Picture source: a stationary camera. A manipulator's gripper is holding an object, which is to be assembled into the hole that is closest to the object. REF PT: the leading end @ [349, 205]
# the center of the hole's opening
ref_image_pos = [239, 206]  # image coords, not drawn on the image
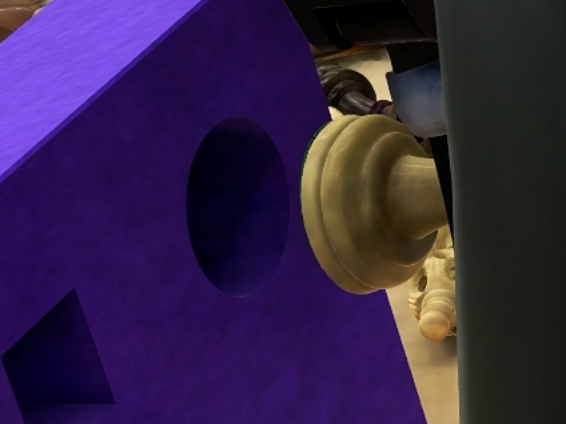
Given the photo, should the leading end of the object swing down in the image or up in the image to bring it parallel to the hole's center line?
Up
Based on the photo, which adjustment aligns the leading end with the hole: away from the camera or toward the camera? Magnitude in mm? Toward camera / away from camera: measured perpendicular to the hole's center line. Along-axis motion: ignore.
0 mm
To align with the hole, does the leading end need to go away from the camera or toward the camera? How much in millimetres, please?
0 mm
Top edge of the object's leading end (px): [340, 115]
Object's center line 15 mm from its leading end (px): [422, 195]
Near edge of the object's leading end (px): [297, 206]
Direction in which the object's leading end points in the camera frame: [-0.81, 0.09, 0.57]
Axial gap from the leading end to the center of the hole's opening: 23 mm
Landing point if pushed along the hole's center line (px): [239, 207]
